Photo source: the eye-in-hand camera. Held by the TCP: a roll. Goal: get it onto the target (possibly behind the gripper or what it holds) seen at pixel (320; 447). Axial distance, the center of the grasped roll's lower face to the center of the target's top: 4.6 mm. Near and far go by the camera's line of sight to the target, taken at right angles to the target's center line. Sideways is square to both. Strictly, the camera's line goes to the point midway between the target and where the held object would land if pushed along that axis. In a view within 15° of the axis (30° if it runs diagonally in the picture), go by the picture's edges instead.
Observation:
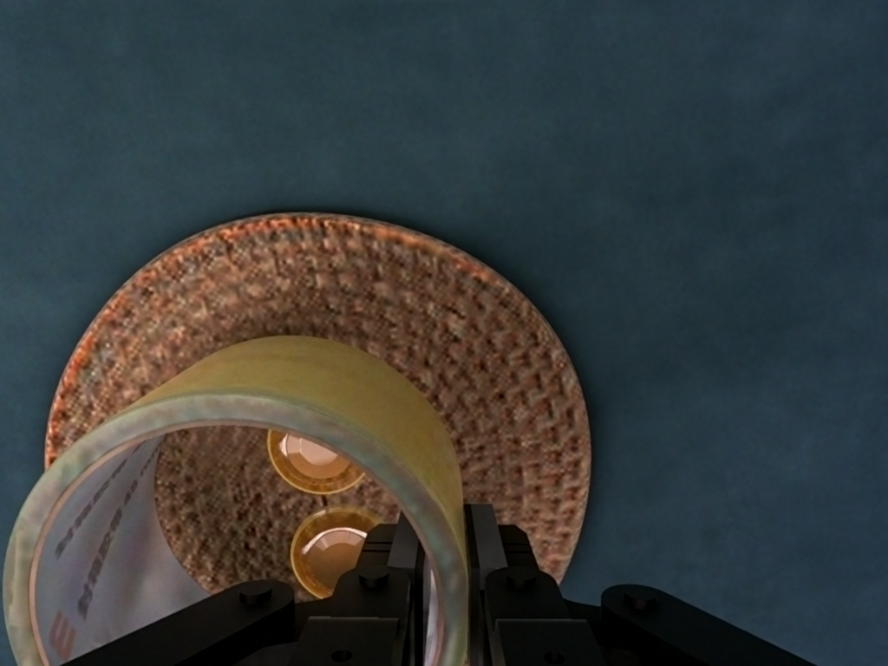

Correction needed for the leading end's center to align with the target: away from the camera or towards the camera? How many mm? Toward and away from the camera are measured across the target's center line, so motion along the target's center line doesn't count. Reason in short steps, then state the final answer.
Leading end at (297,497), target at (320,447)
Gap along the axis ≈ 4.6 mm
Pushed straight on, it lands at (300,490)
Its miss has a component of 46.9 px away from the camera
Scale that way ≈ 3.43 px/mm
Offset = 46.9 / 3.43 = 13.7 mm
Answer: Towards, 13.7 mm
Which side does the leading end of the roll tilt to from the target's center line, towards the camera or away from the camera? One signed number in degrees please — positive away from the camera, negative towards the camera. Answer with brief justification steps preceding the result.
Leading end at (297,497)
30 mm back along its center line: (268,555)
If it were straight, that would be at (271,553)
The difference has a component of 2.5 px away from the camera
At about 4.1 px/mm, that's 2.5 / 4.1 = 0.6 mm
Its back end leans asin(0.6 / 30) = 1° that way, so its leading end points towards the camera
Answer: -1
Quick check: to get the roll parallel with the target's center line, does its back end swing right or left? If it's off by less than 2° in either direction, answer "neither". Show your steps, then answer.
Leading end at (297,497)
30 mm back along its center line: (268,555)
If it were straight, that would be at (271,553)
The difference has a component of 1.7 px left
At about 4.46 px/mm, that's 1.7 / 4.46 = 0.4 mm
Its back end leans asin(0.4 / 30) = 1° that way, so its leading end points right
Answer: neither
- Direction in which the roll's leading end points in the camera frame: [0.00, -0.19, 0.98]
